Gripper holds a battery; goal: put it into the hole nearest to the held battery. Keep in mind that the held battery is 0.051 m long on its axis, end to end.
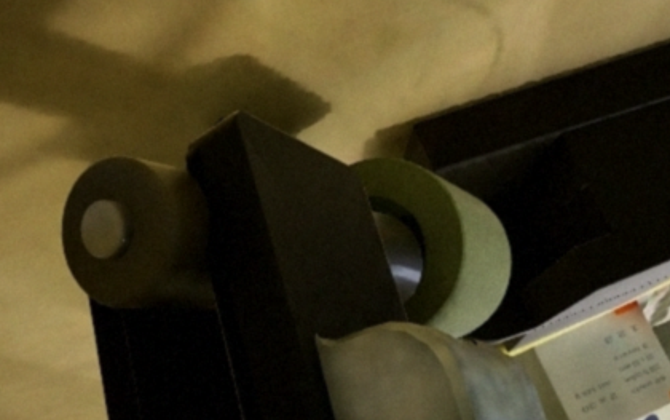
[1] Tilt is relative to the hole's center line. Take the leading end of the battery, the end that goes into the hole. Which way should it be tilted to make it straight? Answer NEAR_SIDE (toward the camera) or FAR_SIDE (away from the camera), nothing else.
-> FAR_SIDE
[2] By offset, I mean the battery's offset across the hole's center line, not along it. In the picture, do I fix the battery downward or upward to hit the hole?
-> Fix it upward in the picture.
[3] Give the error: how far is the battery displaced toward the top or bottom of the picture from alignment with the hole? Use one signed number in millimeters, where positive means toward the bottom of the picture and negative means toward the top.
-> +1.7 mm
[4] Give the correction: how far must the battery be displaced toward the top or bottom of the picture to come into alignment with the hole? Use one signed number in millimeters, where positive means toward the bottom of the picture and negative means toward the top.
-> -1.7 mm
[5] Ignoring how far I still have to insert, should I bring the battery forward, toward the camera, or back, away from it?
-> I should bring it back.
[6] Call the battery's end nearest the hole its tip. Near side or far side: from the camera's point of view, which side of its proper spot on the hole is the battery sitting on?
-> Near side
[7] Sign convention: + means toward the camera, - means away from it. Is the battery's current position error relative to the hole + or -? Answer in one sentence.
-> The error is +.
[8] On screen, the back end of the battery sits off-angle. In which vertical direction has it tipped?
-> Down
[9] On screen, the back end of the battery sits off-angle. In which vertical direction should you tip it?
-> Up
